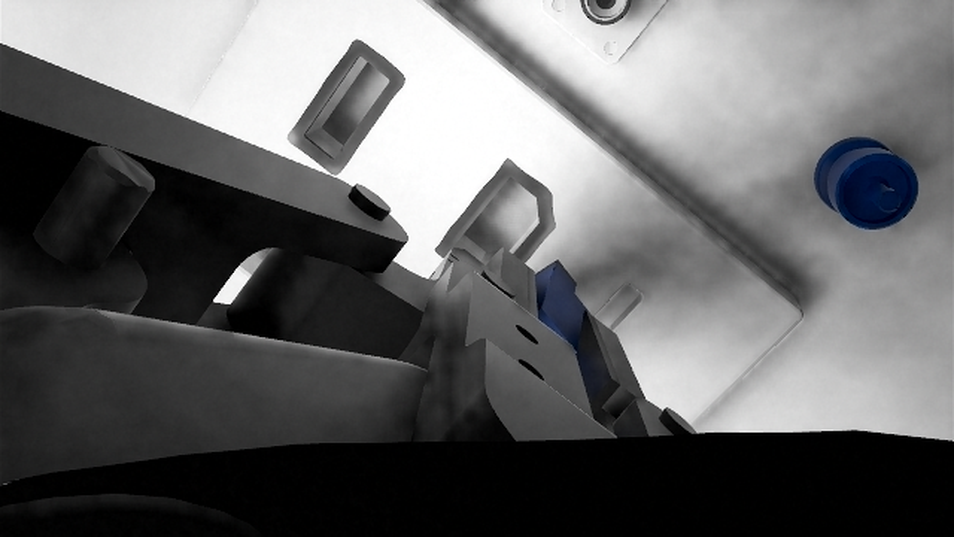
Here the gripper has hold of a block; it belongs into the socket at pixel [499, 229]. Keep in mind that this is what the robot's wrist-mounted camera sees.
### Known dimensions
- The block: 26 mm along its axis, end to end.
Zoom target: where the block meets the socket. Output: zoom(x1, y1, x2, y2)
zoom(320, 150, 680, 510)
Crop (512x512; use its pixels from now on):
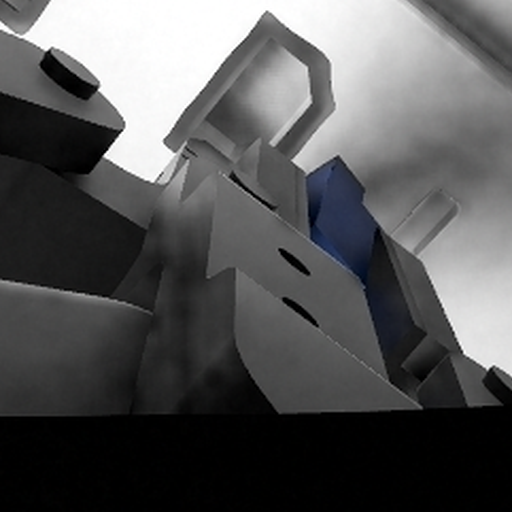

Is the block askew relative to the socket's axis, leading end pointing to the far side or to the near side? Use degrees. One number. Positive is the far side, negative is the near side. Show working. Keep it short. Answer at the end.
If it were straight, the block would be seen about 20° from end-on
It's seen about 27° from end-on
Its back end leans 27 - 20 = 7° to the far side, so its leading end points to the near side
Answer: -7

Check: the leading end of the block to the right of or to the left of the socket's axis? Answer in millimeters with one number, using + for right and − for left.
+10.9

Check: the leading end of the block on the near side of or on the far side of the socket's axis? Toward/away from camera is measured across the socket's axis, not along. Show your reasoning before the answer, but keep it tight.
Leading end at (306, 209), socket at (255, 112)
Gap along the axis ≈ 5.7 mm
Pushed straight in, it lands at (310, 195)
Its miss has a component of 58.4 px to the far side
Scale that way ≈ 7.01 px/mm
Offset = 58.4 / 7.01 = 8.3 mm
Answer: Far side

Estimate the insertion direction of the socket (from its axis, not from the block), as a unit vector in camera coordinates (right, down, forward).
[0.16, -0.30, 0.94]

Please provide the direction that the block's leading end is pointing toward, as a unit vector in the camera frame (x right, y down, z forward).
[0.20, -0.40, 0.89]

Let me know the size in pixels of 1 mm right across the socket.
7.4

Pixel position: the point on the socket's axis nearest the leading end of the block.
(250, 124)

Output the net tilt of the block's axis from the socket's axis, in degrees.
7°
